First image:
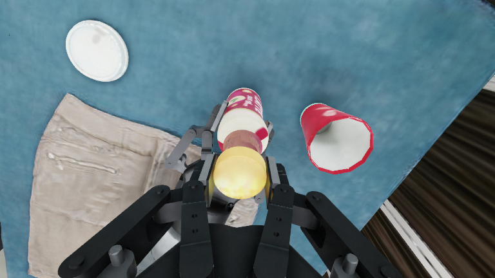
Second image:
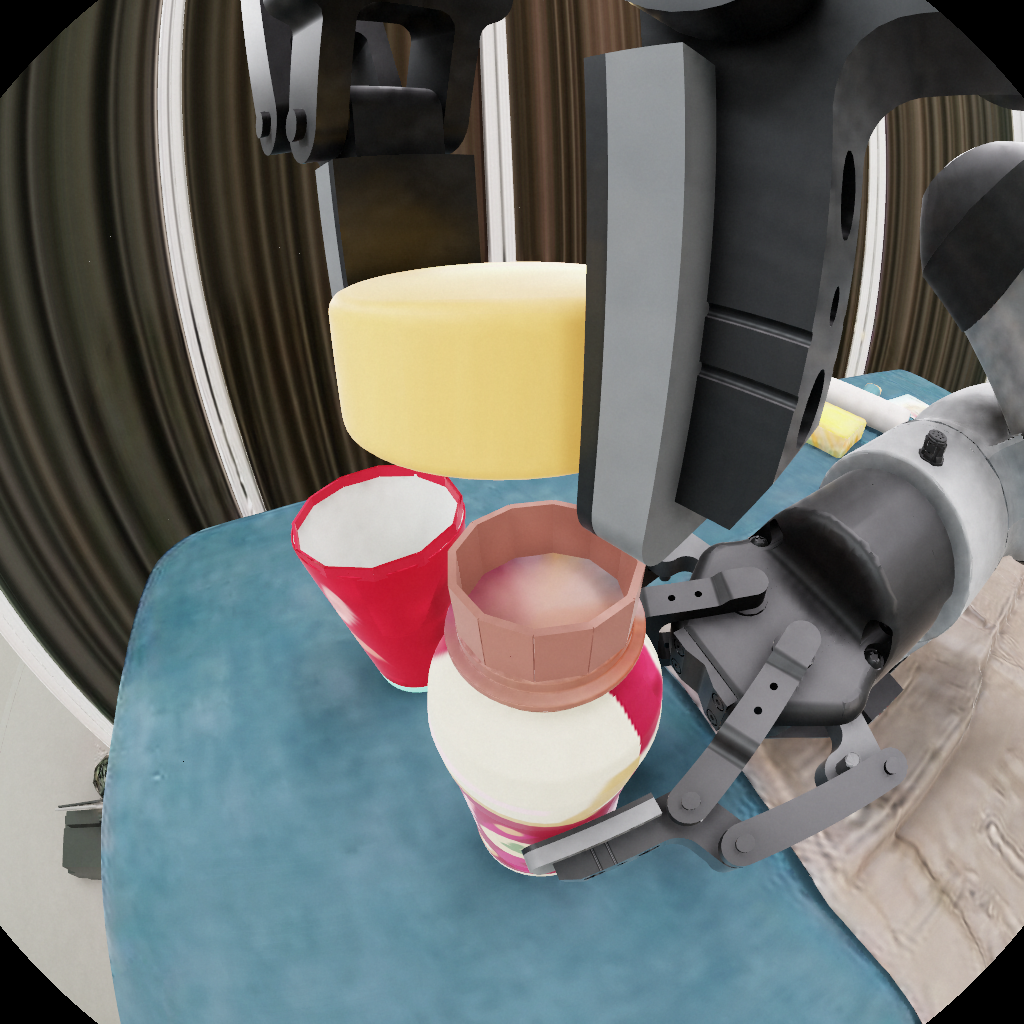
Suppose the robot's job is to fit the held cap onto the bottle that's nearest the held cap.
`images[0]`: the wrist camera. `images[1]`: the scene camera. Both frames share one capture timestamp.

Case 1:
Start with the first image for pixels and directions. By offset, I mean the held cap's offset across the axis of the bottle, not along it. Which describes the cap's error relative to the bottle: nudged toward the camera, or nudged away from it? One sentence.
It's nudged toward the camera.

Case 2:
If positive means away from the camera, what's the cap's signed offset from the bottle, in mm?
-7.6 mm

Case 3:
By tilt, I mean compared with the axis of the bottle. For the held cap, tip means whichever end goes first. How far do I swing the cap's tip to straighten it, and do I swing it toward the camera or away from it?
2.7°, away from the camera
